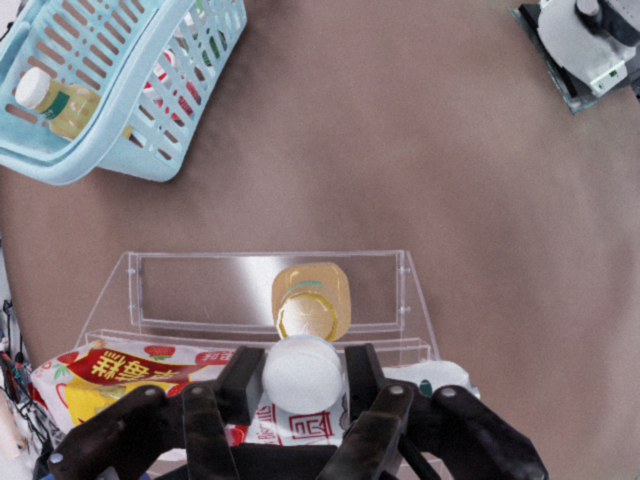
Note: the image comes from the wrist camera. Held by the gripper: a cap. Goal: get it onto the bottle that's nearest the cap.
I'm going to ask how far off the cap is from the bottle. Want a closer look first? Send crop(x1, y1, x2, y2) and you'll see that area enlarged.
crop(210, 240, 400, 430)
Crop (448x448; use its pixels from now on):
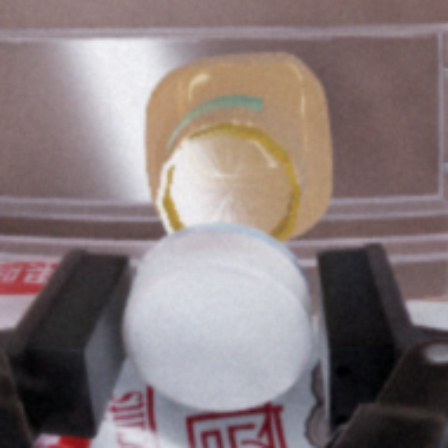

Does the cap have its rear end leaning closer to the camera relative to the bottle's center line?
no

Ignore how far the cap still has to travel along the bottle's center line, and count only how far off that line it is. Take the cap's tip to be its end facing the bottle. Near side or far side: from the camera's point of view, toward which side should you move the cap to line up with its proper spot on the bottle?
Near side

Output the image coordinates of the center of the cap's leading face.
(221, 299)

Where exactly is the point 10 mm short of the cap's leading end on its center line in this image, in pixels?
(218, 324)

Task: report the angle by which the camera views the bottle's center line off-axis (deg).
13.0

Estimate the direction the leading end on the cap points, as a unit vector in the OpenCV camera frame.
[0.02, -0.16, 0.99]

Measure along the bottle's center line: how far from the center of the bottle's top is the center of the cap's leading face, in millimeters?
Hard to tell from nearly end-on: roughly 6 to 24 mm. A look from the side would settle it.

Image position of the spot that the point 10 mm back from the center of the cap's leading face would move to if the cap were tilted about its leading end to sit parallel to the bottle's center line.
(218, 316)

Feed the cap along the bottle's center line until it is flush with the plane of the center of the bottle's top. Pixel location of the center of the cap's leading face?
(224, 281)
